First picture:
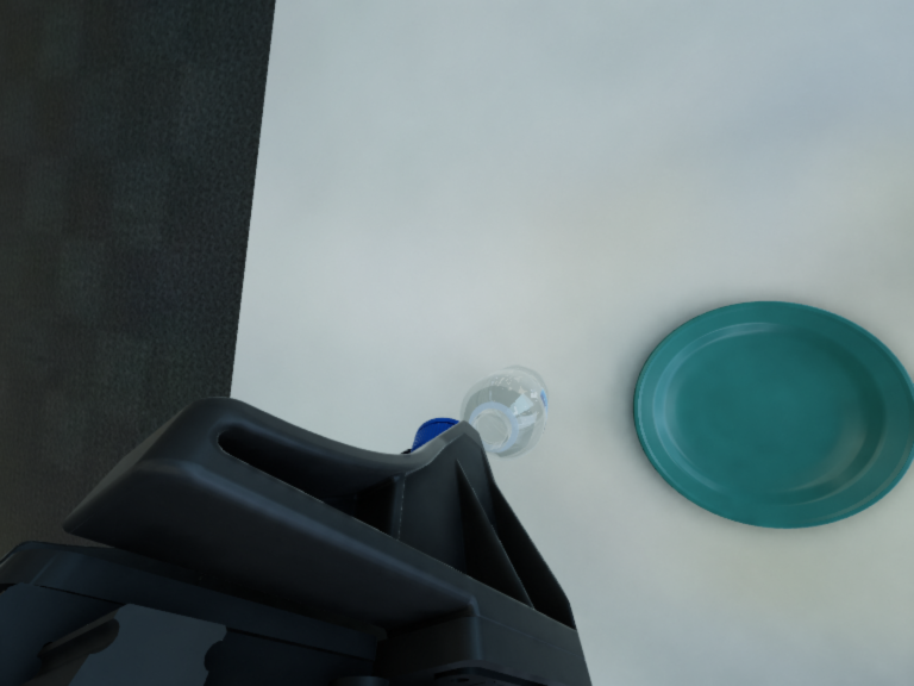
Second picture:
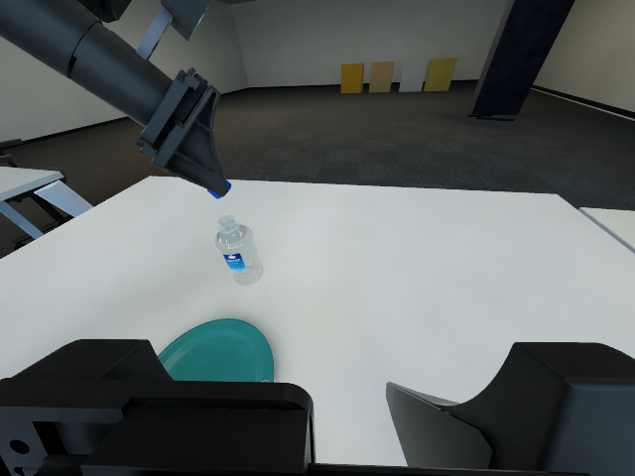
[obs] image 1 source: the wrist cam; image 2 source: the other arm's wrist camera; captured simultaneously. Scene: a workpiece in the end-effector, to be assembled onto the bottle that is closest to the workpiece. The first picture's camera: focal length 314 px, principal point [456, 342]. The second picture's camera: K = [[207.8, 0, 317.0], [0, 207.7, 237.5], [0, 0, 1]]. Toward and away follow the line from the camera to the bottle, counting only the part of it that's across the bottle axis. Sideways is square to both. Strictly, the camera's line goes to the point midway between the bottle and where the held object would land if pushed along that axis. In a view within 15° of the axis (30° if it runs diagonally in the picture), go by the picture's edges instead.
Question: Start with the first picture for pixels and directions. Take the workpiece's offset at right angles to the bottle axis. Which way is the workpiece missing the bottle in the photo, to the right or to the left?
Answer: It's missing it to the left.
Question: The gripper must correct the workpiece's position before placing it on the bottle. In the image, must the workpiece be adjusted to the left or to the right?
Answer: To the right
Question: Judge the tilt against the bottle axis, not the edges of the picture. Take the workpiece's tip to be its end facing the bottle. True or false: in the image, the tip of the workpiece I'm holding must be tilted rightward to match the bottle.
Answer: True
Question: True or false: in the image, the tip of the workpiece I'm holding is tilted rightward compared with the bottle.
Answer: False
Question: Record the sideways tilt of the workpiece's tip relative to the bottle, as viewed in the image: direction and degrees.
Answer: Left, 10°
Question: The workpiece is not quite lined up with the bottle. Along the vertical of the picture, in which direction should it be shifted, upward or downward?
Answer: Downward
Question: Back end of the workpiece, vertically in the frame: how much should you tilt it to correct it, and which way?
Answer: 24°, up
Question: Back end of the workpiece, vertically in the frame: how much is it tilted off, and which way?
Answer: 24°, down
